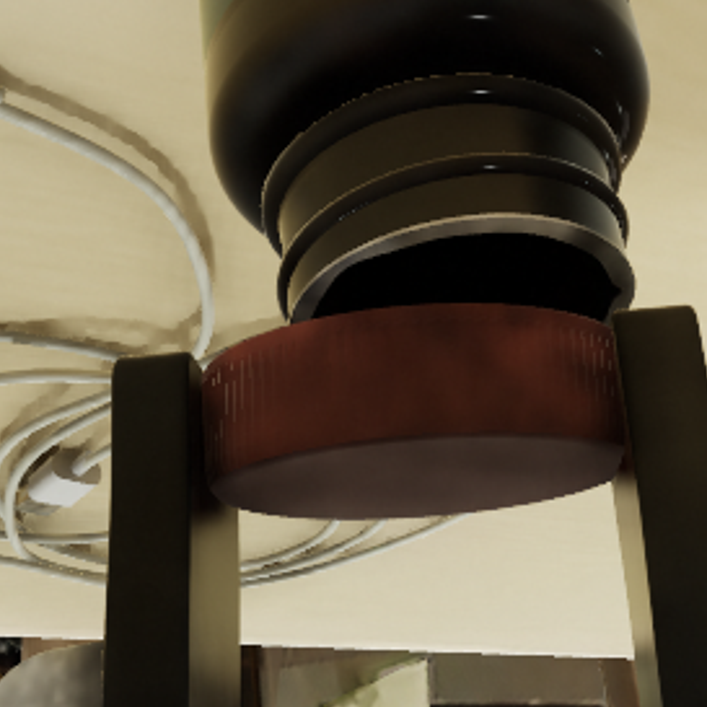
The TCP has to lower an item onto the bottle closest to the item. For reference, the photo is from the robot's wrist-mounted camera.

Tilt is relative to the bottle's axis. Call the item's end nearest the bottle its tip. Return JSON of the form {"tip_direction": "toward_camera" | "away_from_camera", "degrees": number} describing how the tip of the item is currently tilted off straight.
{"tip_direction": "toward_camera", "degrees": 11.8}
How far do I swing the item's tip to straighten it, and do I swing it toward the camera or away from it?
11.8°, away from the camera
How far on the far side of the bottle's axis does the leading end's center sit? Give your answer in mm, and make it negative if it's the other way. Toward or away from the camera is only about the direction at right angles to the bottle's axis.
-2.1
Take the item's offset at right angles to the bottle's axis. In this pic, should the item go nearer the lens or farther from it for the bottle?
Farther
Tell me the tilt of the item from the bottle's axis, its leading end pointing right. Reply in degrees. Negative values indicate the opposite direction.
4.3
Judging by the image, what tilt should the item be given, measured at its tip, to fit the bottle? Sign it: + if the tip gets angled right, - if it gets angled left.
-4.3°
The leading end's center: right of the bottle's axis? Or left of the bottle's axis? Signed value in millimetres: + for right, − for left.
-5.4
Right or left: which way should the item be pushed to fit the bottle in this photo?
It should be pushed to the right.
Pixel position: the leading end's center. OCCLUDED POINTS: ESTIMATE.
x=415, y=372
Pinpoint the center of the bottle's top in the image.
x=462, y=322
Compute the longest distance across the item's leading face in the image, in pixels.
430 px
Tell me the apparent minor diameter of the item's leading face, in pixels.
118 px
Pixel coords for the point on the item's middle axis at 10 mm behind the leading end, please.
x=423, y=474
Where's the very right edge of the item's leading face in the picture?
x=628, y=354
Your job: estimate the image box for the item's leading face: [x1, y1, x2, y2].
[200, 302, 629, 424]
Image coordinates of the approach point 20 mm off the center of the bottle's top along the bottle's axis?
x=494, y=506
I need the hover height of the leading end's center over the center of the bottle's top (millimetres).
5.9 mm
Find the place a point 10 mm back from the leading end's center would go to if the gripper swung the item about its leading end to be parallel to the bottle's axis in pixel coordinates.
x=429, y=467
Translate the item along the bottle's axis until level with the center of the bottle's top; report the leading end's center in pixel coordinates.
x=407, y=320
